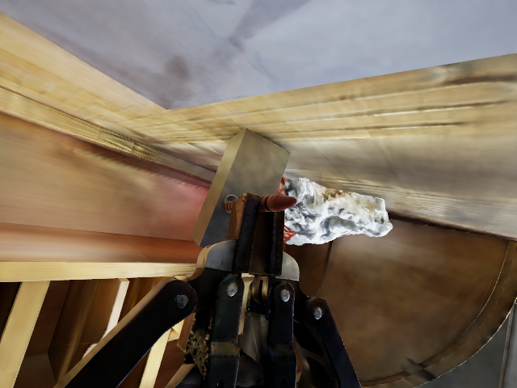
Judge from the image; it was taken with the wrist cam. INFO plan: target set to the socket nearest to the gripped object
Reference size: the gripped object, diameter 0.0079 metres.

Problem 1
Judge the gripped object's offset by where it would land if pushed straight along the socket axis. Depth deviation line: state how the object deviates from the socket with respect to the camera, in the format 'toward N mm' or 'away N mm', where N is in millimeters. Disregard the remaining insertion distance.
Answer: toward 2 mm

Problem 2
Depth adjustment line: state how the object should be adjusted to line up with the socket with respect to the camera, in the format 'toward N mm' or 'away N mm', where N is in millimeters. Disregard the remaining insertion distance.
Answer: away 2 mm

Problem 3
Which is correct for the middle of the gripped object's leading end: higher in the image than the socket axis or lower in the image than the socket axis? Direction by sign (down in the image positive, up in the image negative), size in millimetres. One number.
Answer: 4

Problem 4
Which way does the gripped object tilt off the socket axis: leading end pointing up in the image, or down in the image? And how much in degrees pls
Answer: 5° down

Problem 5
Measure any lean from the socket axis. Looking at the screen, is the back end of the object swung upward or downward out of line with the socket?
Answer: upward

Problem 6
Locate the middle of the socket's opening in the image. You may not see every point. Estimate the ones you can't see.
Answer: (231, 201)

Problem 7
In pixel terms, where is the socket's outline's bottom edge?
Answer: (230, 207)

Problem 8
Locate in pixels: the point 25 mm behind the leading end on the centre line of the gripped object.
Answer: (240, 206)

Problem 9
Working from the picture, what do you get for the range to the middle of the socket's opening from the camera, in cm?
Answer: 17.2 cm

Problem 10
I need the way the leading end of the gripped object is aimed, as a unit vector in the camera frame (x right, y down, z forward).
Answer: [-0.42, 0.08, 0.90]

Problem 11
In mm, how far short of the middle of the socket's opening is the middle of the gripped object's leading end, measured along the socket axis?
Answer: 1 mm

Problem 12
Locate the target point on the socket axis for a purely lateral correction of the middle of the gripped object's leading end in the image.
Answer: (231, 201)

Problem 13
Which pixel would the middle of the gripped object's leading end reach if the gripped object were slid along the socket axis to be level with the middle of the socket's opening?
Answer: (228, 207)
